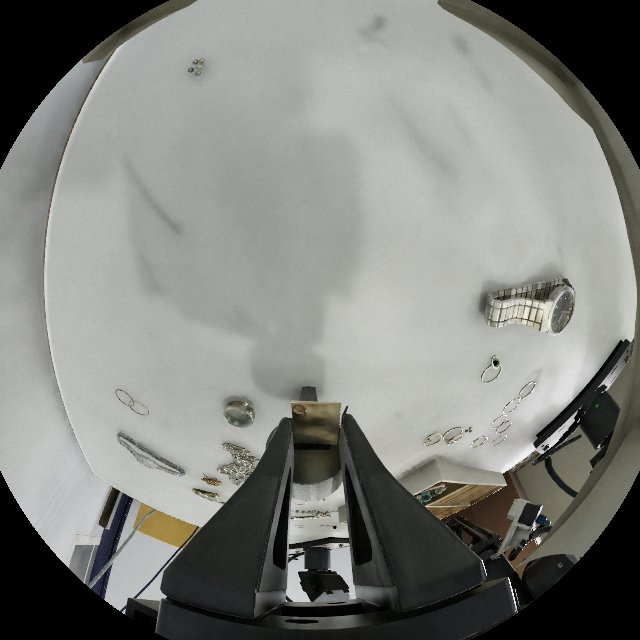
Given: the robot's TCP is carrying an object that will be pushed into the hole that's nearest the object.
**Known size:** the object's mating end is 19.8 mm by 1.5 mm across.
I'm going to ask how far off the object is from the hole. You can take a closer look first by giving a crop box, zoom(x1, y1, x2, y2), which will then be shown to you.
zoom(220, 360, 340, 480)
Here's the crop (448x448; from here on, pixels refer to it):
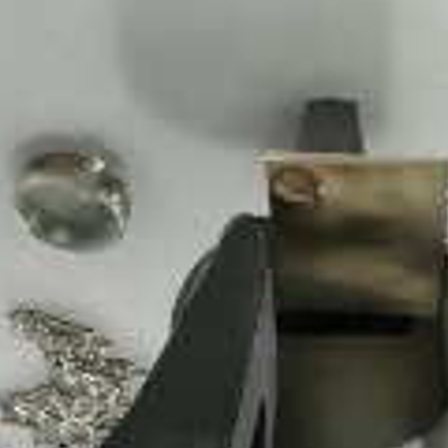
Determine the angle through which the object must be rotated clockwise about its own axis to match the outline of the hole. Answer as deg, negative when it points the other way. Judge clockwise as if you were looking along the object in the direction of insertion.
-5
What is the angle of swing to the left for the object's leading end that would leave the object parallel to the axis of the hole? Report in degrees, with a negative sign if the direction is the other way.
3
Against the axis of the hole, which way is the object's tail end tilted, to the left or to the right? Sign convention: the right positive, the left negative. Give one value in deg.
-3
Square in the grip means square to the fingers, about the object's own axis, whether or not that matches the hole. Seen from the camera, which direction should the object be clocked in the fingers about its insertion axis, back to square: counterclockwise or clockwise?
counterclockwise
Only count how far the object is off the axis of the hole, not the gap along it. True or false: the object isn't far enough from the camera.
False
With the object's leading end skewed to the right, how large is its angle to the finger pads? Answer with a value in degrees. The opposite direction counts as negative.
3
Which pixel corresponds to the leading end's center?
(359, 310)
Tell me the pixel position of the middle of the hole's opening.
(326, 323)
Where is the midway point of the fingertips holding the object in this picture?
(360, 242)
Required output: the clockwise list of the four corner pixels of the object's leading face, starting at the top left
(284, 301), (435, 307), (435, 316), (283, 311)
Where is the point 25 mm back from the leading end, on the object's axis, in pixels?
(347, 187)
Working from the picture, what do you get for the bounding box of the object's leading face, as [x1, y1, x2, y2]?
[283, 301, 435, 316]
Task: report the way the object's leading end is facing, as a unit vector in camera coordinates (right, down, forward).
[0.04, 0.86, 0.50]
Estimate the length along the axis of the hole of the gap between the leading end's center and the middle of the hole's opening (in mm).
1.6 mm
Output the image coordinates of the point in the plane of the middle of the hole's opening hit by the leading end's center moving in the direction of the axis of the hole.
(359, 316)
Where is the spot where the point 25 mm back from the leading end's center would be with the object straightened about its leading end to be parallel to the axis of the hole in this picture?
(360, 184)
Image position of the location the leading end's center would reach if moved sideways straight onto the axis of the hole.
(326, 316)
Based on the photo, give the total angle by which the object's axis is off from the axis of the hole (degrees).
3 deg
